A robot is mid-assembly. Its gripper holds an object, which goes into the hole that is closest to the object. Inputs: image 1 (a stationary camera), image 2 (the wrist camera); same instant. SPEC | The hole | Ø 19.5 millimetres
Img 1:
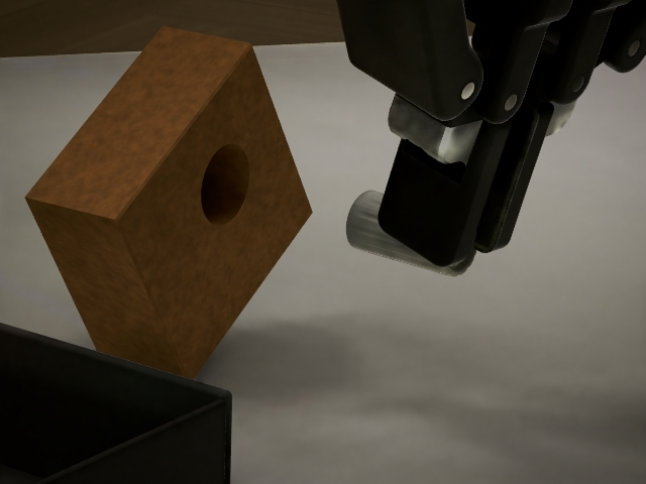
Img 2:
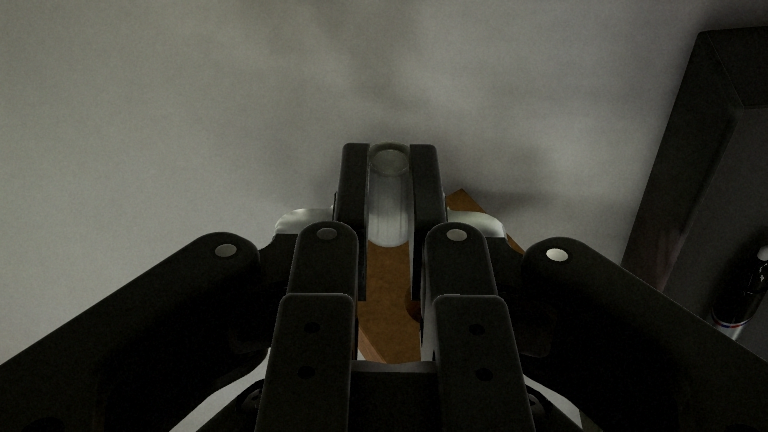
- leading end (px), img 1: (364, 219)
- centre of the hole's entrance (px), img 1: (225, 184)
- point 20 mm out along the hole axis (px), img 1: (296, 201)
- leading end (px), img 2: (388, 228)
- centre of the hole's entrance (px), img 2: (435, 299)
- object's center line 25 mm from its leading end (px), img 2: (389, 166)
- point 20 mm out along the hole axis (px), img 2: (431, 262)
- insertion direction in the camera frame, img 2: [0.11, 0.64, 0.76]
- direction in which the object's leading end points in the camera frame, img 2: [-0.01, 0.65, 0.76]
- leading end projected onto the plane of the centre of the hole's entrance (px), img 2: (398, 289)
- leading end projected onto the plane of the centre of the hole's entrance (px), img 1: (252, 193)
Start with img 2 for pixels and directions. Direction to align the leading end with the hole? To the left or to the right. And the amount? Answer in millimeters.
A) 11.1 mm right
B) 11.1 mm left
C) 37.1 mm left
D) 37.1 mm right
A
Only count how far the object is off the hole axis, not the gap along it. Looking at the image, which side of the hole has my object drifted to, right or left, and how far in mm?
Left, 11.1 mm
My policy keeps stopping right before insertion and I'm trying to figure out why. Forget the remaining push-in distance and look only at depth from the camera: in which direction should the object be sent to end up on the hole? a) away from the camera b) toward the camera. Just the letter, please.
b
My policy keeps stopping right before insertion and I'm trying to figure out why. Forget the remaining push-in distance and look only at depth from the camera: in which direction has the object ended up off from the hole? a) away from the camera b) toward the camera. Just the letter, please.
a
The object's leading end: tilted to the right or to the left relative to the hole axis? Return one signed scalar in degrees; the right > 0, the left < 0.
-7
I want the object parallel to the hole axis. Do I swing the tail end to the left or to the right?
left
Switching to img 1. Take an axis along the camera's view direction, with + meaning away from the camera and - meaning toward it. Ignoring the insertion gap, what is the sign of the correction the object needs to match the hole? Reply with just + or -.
-
